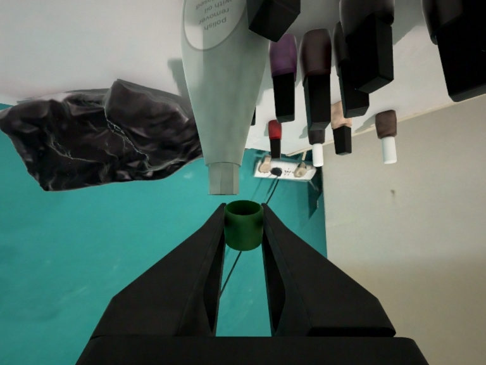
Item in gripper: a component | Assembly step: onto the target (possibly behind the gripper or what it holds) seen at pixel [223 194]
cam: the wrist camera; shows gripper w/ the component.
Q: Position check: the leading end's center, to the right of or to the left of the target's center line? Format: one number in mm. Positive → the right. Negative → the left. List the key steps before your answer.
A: Leading end at (243, 207), target at (223, 194)
Gap along the axis ≈ 7.2 mm
Pushed straight on, it lands at (243, 194)
Its miss has a component of 20.1 px to the right
Scale that way ≈ 1.74 px/mm
Offset = 20.1 / 1.74 = 11.6 mm
So: 11.6
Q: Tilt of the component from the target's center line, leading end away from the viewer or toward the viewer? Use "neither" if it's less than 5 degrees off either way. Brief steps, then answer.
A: If it were straight, the component would be seen about 91° from end-on
It's seen about 116° from end-on
Its tail end leans 116 - 91 = 25° away from the viewer, so its leading end points toward the viewer
So: Toward
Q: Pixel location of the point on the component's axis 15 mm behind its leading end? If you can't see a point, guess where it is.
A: (243, 230)
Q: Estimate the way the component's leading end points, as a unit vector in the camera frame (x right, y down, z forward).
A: [0.00, -0.95, -0.31]
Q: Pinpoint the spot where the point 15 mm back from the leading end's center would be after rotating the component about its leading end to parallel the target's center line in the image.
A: (243, 234)
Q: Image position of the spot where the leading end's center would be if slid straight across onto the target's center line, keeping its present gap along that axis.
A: (223, 207)
